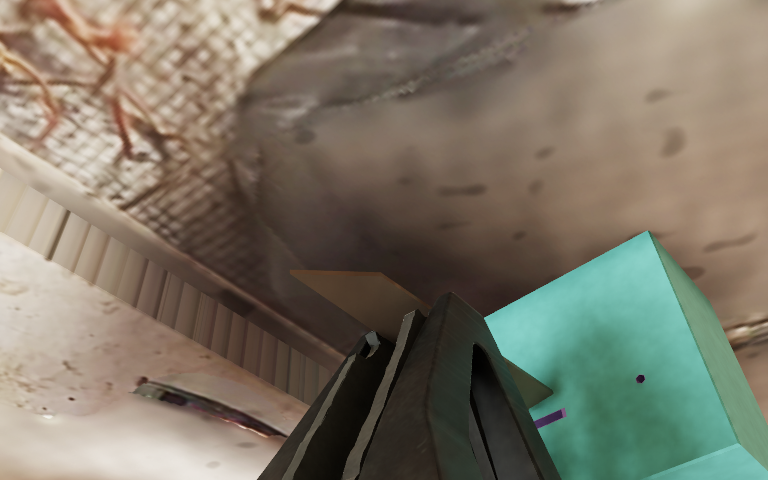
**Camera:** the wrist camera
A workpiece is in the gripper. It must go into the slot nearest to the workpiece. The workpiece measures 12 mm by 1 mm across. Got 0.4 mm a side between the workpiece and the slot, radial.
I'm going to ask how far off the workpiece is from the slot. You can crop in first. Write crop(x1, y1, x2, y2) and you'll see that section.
crop(480, 340, 600, 460)
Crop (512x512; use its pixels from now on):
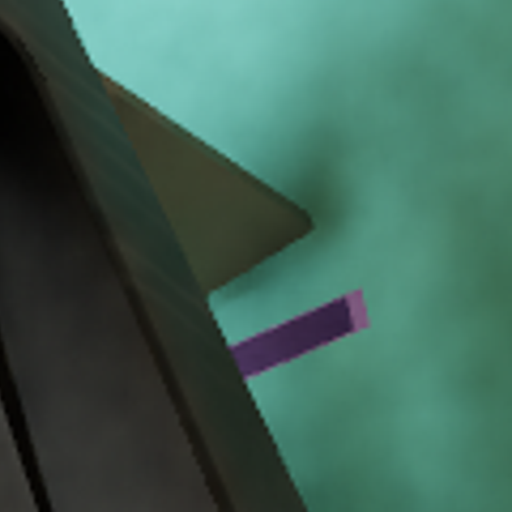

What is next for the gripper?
Swing the workpiece's back end 2° up in the image, pivoting on its leading end. Turn it 7° clockwise, as seen from its back end. Shift the workpiece 2.5 mm down in the image and 2.6 mm closer to the camera. Then guide it straight in.
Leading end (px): (212, 282)
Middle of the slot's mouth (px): (235, 363)
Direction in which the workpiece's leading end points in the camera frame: [0.66, 0.49, 0.57]
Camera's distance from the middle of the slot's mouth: 15.9 cm
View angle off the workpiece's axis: 39°
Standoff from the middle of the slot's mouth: 1.6 mm
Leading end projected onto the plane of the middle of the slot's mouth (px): (229, 295)
